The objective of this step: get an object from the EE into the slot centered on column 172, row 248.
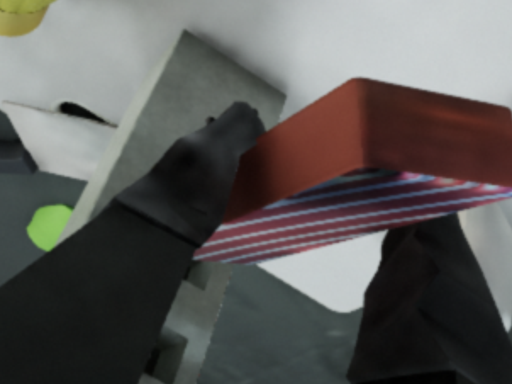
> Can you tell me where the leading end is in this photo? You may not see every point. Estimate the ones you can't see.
(203, 234)
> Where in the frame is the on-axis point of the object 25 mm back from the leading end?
(254, 213)
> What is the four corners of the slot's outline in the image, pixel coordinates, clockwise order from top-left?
(140, 205), (218, 251), (204, 291), (123, 244)
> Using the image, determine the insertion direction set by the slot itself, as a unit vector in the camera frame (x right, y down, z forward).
[-0.46, 0.49, 0.74]
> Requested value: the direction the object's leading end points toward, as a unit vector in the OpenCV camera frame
[-0.38, 0.38, 0.85]
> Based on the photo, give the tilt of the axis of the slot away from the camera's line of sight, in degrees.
30
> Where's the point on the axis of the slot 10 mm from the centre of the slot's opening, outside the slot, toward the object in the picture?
(188, 237)
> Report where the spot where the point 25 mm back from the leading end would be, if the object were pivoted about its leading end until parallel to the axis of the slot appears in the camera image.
(263, 194)
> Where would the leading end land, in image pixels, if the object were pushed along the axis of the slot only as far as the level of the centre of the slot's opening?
(139, 276)
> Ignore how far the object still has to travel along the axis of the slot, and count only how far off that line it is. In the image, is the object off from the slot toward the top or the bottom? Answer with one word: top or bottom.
bottom
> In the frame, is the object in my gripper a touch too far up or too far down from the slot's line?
down
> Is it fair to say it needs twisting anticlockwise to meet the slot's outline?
No
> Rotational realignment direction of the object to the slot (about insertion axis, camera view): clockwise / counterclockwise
clockwise
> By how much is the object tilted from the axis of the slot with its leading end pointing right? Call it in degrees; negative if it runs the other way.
+5
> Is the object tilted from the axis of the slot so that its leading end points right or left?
Right
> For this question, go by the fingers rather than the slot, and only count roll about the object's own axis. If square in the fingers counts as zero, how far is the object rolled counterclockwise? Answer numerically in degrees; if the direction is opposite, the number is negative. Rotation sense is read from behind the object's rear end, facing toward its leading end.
+24
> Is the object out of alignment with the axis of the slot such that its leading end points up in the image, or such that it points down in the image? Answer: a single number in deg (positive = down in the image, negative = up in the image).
-9
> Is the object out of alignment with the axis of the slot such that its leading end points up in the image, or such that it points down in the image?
Up
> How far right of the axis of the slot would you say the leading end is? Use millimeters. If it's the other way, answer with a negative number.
-9.1
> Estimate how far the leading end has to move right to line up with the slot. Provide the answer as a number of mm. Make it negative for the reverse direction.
+9.1
